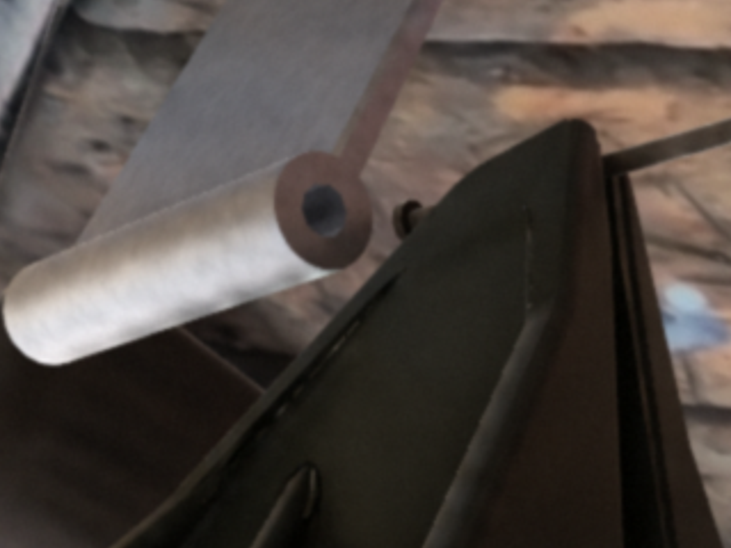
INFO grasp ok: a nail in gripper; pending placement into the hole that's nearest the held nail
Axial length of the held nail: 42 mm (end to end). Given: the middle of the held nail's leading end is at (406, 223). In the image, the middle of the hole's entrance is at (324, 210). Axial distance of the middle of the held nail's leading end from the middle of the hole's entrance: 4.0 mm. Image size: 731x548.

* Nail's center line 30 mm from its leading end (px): (694, 141)
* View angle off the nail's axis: 52°
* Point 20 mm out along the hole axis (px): (473, 154)
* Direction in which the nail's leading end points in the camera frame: [-0.80, 0.26, 0.53]
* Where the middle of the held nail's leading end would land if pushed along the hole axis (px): (378, 233)
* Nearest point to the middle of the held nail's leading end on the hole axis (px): (352, 199)
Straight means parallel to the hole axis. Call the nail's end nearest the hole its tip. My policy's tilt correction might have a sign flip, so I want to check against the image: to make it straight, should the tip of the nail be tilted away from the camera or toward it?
The tip should be tilted away from the camera.
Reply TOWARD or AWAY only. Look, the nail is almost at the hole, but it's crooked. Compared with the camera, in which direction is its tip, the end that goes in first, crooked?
TOWARD
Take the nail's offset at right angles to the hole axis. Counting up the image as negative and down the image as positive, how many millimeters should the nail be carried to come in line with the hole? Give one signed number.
-4 mm
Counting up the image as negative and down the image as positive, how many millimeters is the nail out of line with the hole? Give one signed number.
+4 mm
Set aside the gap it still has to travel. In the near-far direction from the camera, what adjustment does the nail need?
Move it nearer the camera.
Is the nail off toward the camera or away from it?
away
